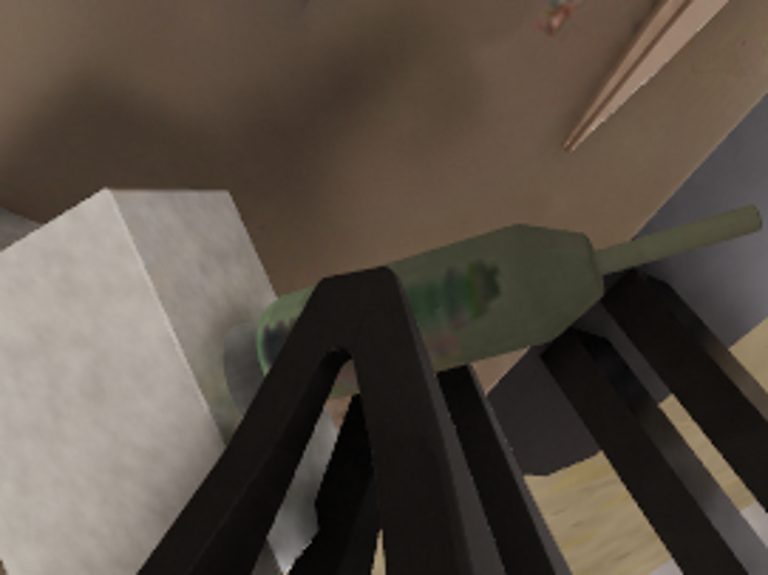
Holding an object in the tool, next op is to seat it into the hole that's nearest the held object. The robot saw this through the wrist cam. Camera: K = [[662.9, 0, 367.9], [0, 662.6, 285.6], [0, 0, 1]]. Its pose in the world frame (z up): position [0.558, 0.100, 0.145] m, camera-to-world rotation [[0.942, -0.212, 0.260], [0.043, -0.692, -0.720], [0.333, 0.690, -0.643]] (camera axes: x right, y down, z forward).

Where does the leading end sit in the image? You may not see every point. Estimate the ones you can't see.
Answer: (287, 353)
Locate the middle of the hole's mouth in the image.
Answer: (263, 380)
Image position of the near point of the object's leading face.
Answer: (257, 364)
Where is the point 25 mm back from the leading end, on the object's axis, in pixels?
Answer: (401, 320)
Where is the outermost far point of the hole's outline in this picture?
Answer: (290, 368)
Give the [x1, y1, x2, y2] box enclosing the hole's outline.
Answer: [222, 323, 298, 440]
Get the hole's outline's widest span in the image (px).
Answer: 124
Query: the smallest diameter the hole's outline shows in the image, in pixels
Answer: 65
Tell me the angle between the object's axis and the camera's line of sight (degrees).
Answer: 57
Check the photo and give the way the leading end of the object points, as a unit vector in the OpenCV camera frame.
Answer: [-0.87, 0.28, 0.41]
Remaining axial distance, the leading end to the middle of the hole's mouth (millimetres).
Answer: 5.3 mm
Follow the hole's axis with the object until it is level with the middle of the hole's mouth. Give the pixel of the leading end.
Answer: (265, 363)
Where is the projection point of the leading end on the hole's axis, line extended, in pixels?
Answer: (285, 370)
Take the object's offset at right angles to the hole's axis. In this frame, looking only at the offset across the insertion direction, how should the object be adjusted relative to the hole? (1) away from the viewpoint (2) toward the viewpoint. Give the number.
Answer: 2
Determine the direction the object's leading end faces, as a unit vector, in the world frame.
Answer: [-0.77, -0.53, -0.36]
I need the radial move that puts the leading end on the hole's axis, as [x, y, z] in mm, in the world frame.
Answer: [-1.3, 0.2, 4.1]
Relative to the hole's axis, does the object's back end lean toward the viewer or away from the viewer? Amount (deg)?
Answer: 5° toward
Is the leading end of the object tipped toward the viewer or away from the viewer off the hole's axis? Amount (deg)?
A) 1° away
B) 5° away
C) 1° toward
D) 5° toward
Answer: B
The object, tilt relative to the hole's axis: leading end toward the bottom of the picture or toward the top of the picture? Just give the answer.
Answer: up
